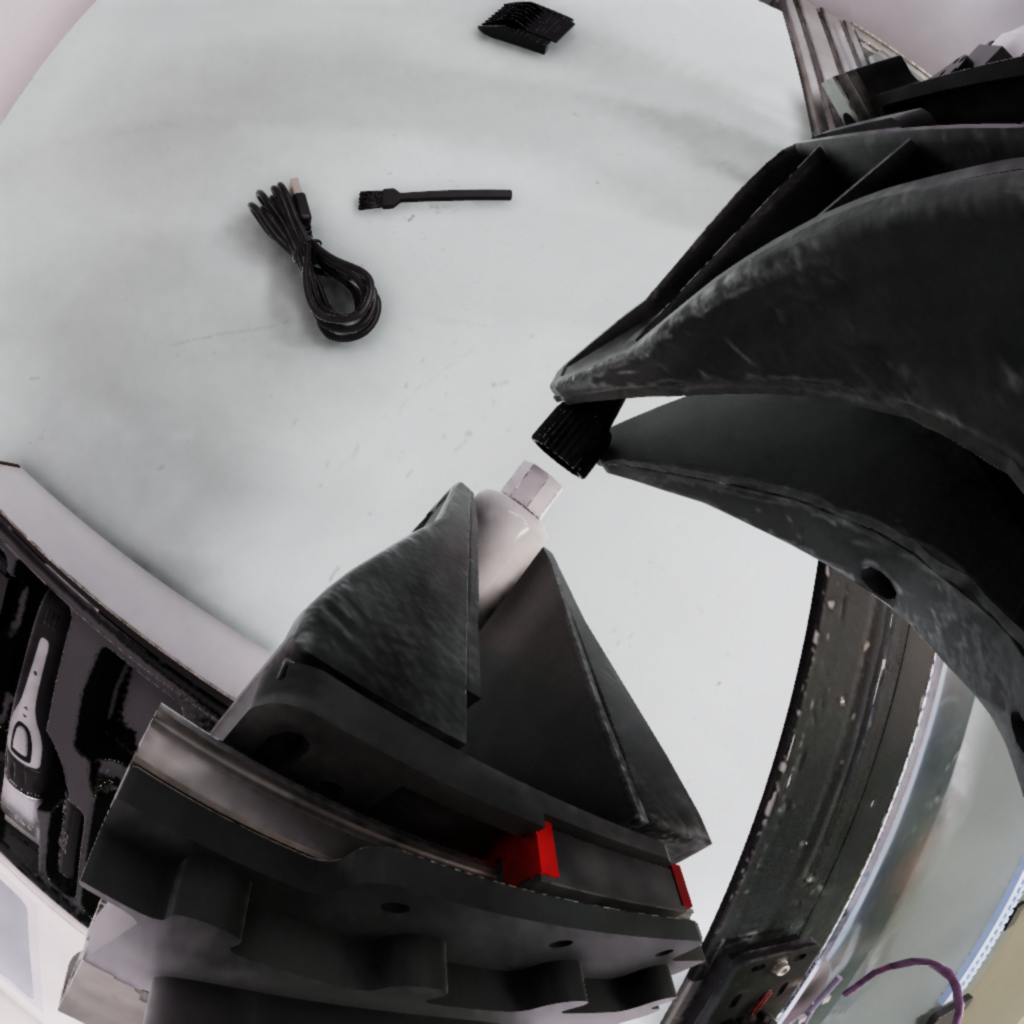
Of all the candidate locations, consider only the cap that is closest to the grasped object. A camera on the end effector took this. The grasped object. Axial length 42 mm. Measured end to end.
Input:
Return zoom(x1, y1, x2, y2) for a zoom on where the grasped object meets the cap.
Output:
zoom(430, 400, 620, 590)
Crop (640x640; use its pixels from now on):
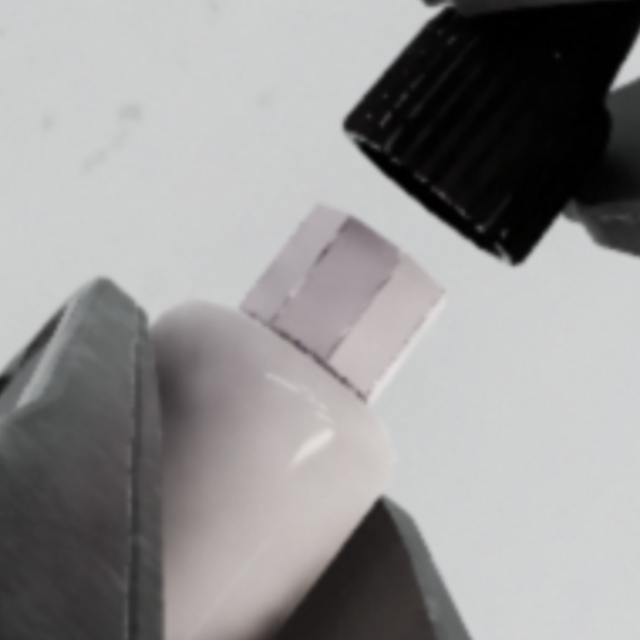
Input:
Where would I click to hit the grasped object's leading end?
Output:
(381, 254)
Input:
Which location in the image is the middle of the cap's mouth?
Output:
(428, 198)
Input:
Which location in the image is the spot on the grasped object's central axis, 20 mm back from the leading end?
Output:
(213, 479)
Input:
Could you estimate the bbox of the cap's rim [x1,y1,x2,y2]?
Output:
[353, 137, 503, 258]
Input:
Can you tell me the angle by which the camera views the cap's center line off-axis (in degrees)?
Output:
84 deg
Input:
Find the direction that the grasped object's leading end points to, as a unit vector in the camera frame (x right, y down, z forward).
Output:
[0.60, -0.80, 0.09]
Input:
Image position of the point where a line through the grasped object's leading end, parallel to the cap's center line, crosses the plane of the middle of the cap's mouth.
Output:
(424, 201)
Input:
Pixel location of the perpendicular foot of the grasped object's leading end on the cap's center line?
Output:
(384, 252)
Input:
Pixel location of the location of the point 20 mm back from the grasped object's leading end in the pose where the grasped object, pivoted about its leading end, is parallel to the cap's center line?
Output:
(207, 472)
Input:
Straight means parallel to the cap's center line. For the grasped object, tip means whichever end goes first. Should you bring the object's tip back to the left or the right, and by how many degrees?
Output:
The right, 2°
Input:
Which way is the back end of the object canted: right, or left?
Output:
It's canted right.
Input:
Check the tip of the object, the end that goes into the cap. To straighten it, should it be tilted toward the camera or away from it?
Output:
Toward the camera
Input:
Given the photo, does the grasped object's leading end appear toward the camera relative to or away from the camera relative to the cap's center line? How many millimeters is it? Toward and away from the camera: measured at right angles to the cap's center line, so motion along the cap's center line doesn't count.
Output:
Can't tell exactly from this view: somewhere between 1.0 mm away and 11.0 mm away. I'd look again from closer, or from another side.
